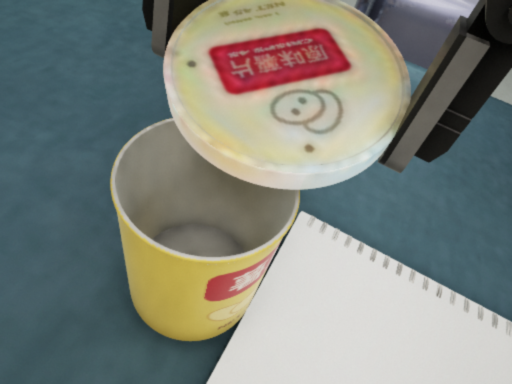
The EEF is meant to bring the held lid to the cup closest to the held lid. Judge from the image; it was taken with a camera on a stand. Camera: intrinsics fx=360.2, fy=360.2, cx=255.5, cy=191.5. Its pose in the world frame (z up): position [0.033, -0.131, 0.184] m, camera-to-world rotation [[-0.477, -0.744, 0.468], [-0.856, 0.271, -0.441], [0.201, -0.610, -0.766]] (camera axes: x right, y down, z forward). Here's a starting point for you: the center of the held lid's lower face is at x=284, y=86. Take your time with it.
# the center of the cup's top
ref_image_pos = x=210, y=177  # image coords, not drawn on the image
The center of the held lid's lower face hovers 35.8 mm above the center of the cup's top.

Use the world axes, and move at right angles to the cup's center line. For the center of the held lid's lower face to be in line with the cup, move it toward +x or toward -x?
+x
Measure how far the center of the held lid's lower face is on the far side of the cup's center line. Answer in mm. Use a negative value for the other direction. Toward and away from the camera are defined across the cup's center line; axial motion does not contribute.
+12
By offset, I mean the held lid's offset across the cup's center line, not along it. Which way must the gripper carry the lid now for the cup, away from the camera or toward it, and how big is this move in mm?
Toward the camera, 12 mm.
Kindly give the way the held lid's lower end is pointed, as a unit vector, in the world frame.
[0.13, -0.20, -0.97]
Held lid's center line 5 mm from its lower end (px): x=287, y=75
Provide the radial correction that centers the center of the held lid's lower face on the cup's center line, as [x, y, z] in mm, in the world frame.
[0.8, 20.6, 0.0]
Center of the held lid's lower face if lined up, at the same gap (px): x=223, y=95
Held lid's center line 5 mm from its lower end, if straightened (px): x=289, y=72
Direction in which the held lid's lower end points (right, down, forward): [-0.09, 0.44, 0.89]
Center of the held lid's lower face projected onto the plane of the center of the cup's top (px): x=260, y=164
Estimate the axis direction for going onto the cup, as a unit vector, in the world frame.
[0.00, 0.00, -1.00]
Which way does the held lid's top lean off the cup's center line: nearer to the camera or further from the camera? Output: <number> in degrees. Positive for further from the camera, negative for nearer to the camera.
-12.9
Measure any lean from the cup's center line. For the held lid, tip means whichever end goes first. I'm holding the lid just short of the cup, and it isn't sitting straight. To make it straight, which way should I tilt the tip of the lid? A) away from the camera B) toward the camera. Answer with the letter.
B
